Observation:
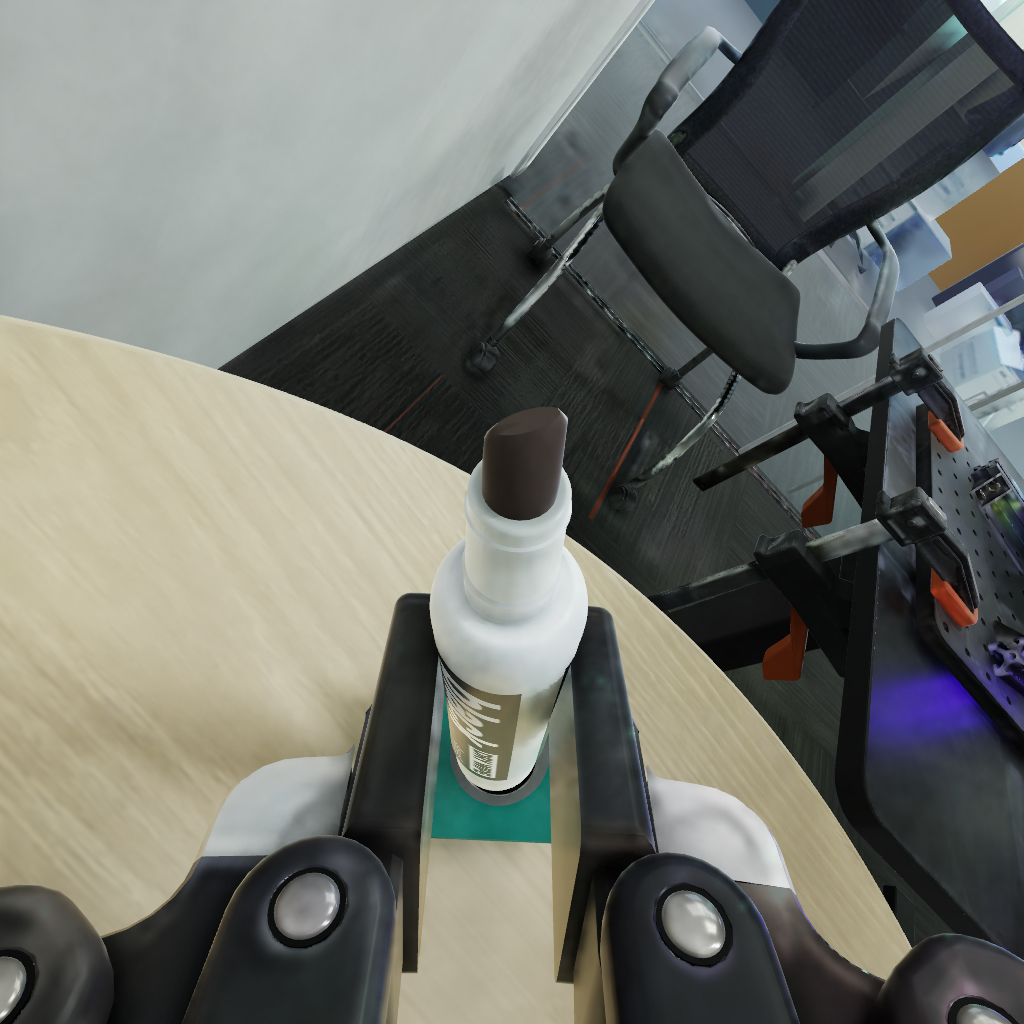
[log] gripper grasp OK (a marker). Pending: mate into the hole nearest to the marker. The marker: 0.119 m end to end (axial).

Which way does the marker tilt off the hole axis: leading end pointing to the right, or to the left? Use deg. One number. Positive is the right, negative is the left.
-1

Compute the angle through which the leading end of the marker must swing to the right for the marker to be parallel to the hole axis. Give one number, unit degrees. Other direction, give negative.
1

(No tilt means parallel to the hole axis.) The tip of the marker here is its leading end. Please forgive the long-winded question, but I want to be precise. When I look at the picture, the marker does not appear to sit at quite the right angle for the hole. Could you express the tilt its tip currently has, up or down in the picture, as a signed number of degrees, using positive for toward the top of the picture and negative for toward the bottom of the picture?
-7°

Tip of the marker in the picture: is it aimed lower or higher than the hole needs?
lower

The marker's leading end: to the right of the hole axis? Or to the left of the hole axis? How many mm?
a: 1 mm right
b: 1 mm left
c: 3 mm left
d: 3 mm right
b

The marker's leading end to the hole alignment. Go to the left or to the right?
right

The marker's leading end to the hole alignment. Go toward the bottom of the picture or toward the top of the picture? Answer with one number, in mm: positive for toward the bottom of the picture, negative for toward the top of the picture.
0
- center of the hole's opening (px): [500, 751]
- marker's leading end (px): [496, 747]
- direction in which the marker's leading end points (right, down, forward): [-0.04, 0.50, 0.86]

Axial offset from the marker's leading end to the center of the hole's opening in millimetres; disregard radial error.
Can't tell exactly from nearly end-on: roughly 4 to 22 mm. A look from the side would settle it.
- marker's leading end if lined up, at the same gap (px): [500, 747]
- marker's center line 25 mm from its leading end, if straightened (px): [496, 739]
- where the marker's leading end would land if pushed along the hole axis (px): [496, 750]
